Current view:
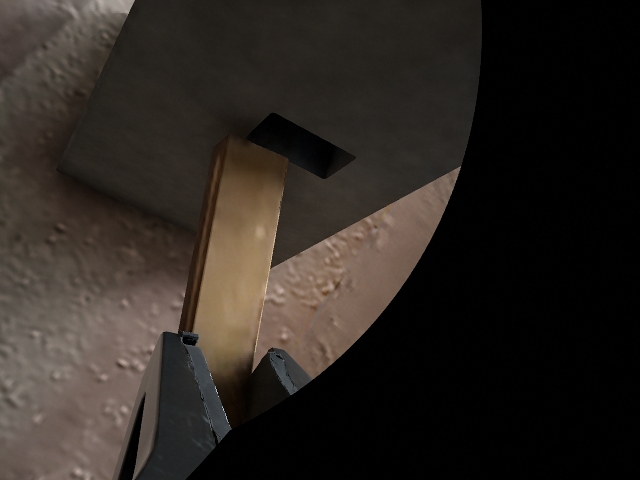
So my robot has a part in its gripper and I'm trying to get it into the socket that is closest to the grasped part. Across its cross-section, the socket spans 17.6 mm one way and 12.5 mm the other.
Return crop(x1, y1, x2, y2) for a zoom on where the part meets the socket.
crop(40, 70, 430, 460)
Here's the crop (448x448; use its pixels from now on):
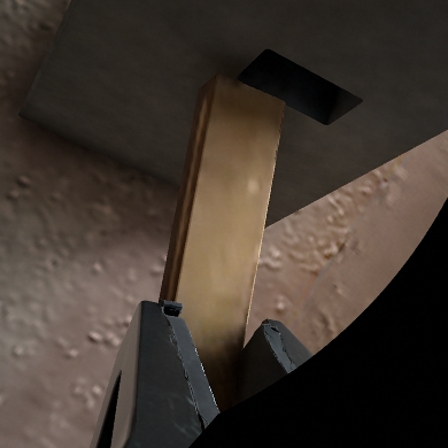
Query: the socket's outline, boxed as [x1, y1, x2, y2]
[235, 47, 364, 126]
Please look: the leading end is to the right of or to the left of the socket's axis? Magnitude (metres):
Left, 0.0082 m
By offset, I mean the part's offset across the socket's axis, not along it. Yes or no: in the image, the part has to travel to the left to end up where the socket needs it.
No
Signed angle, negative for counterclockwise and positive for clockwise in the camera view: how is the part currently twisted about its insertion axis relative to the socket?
3°
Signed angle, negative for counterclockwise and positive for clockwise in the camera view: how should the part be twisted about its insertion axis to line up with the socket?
-3°
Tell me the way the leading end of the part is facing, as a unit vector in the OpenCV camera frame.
[0.13, -0.94, 0.31]
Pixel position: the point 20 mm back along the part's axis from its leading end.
x=222, y=211
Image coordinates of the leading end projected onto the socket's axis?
x=294, y=103
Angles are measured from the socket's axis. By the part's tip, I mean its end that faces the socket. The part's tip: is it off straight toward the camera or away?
Toward, by 4°.
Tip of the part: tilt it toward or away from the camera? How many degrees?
Away, 4°
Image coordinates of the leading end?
x=242, y=91
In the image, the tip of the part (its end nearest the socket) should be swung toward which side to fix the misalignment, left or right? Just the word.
right
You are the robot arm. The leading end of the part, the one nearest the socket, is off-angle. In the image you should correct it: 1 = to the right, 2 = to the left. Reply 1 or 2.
1
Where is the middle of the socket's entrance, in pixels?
x=298, y=89
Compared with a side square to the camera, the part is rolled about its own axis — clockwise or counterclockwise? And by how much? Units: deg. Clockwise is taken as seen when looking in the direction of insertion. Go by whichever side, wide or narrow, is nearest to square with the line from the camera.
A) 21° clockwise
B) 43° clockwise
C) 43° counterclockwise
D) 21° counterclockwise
A
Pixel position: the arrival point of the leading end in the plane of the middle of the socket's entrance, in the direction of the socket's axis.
x=247, y=77
